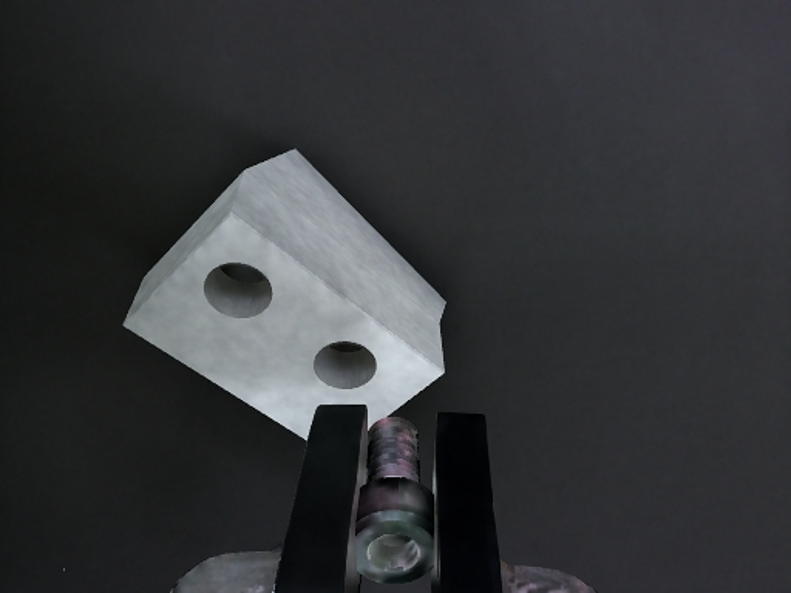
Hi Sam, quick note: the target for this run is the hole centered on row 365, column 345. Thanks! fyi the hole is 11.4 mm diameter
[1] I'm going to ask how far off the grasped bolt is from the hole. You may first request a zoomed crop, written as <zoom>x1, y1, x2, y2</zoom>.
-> <zoom>170, 173, 590, 593</zoom>
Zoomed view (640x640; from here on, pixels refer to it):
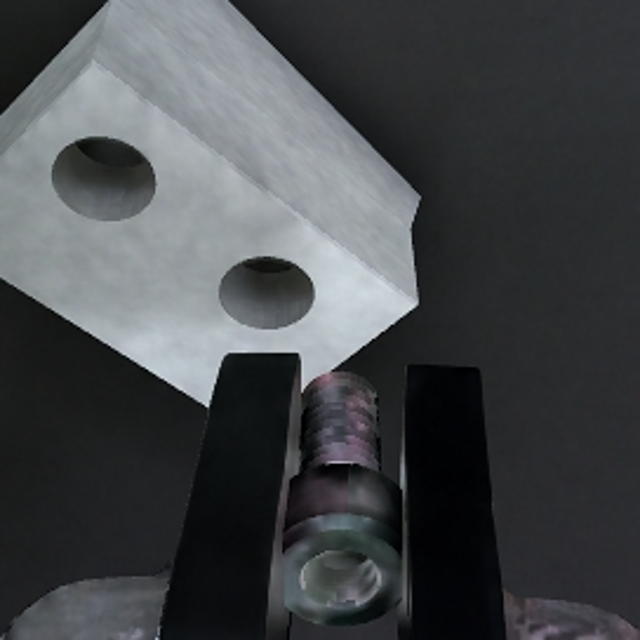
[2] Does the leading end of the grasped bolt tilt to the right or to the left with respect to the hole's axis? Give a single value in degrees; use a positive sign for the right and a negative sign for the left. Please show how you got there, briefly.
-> Leading end at [339, 402]
20 mm back along its center line: [340, 548]
If it were straight, that would be at [343, 570]
The difference has a component of 3.8 px to the left
At about 11.45 px/mm, that's 3.8 / 11.45 = 0.3 mm
Its back end leans asin(0.3 / 20) = 1° that way, so its leading end points to the right
Final answer: +1
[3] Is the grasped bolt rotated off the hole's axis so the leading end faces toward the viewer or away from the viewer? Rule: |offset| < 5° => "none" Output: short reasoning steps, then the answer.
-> If it were straight, the grasped bolt would be seen about 46° from end-on
It's seen about 38° from end-on
Its back end leans 46 - 38 = 8° toward the viewer, so its leading end points away from the viewer
Final answer: away
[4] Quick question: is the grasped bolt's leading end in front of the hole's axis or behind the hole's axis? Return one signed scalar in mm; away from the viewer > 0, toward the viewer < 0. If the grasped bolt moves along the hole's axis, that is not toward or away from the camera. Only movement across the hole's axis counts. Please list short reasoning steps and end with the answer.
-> Leading end at [339, 402], hole at [266, 293]
Gap along the axis ≈ 21.8 mm
Pushed straight in, it lands at [336, 266]
Its miss has a component of 28.9 px toward the viewer
Scale that way ≈ 6.46 px/mm
Offset = 28.9 / 6.46 = 4.5 mm
Final answer: -4.5
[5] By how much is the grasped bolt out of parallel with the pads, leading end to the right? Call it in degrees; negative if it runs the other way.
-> -2
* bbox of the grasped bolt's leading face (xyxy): [300, 371, 378, 433]
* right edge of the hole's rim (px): [315, 294]
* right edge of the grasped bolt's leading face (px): [378, 403]
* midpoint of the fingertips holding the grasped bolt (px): [345, 434]
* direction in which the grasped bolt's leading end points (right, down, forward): [-0.01, -0.46, 0.89]
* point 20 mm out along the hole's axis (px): [260, 418]
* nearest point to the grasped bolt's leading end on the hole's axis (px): [259, 432]
